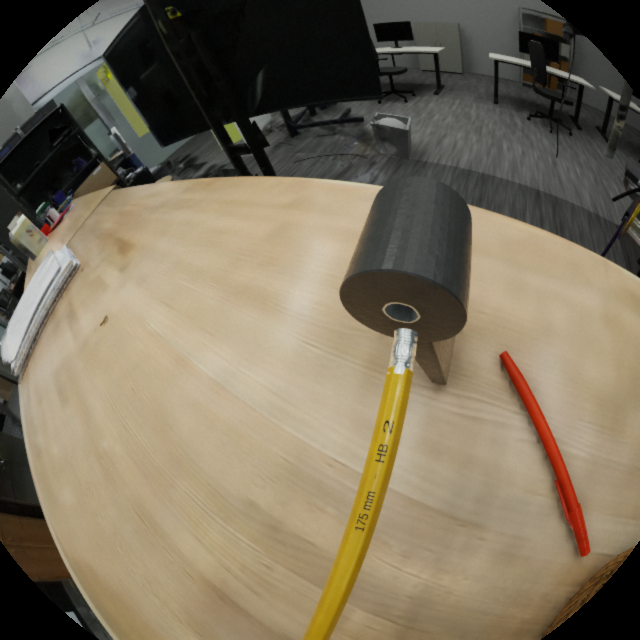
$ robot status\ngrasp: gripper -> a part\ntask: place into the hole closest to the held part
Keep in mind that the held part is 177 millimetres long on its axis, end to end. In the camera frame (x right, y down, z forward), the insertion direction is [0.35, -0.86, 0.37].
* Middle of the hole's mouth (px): [401, 313]
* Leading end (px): [406, 333]
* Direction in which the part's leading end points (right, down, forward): [0.26, -0.89, 0.38]
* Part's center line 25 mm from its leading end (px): [391, 412]
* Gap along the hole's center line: 9.2 mm

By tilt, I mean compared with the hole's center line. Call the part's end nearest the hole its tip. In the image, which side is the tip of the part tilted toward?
Left

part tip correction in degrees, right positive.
5

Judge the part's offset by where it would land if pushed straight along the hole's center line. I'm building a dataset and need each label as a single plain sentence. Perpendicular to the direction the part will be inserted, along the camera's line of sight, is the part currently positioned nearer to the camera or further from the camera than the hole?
It is positioned nearer to the camera.

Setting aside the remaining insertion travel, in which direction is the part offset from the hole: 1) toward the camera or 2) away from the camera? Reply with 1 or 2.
1
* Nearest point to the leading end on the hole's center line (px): [395, 336]
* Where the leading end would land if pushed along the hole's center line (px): [412, 308]

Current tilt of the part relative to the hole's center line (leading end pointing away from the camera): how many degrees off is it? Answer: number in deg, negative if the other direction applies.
-1
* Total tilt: 5°
